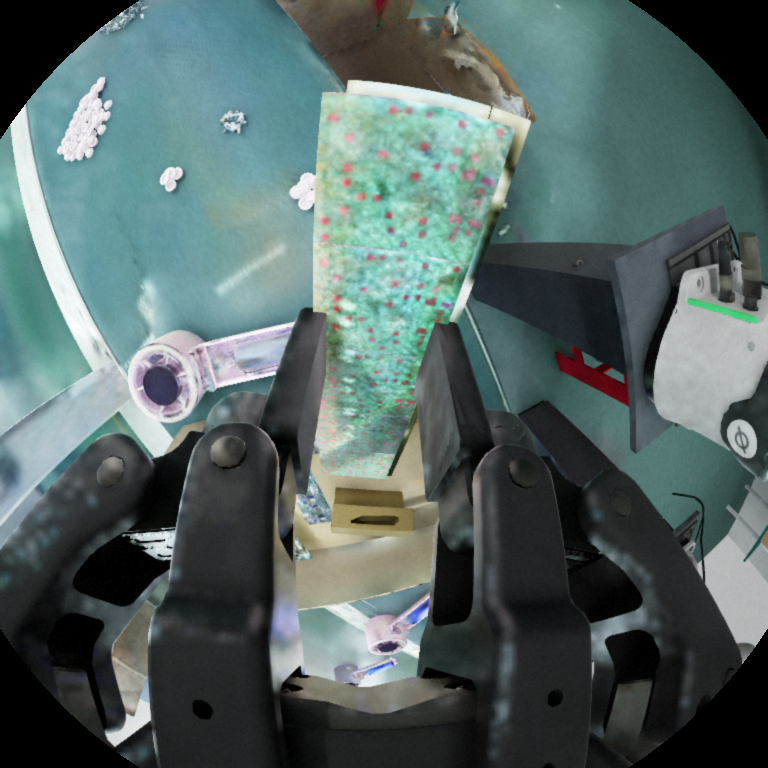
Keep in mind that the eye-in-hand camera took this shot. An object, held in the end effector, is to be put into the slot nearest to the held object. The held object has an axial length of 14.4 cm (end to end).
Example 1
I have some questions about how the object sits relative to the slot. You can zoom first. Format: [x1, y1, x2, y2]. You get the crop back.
[180, 290, 530, 640]
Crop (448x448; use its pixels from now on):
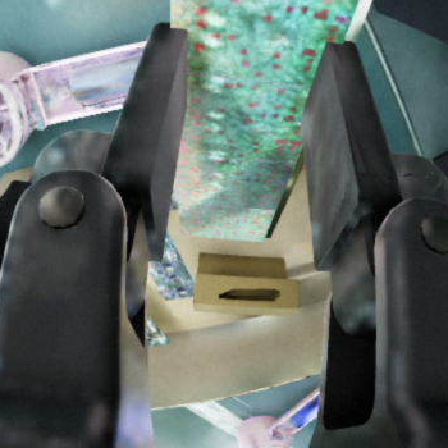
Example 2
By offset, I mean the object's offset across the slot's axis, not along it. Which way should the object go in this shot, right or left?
It should go right.
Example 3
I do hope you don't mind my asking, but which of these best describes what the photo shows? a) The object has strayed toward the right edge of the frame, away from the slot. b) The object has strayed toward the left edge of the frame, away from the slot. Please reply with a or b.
b
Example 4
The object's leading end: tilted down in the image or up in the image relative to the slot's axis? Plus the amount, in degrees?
1° down
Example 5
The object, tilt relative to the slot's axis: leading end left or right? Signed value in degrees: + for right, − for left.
0
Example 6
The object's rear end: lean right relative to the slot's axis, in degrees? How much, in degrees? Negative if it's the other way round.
0
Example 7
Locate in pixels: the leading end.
(226, 234)
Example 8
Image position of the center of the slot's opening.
(249, 294)
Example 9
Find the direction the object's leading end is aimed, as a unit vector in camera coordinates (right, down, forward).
[-0.14, 0.61, 0.78]
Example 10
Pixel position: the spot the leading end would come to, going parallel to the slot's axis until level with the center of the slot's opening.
(216, 290)
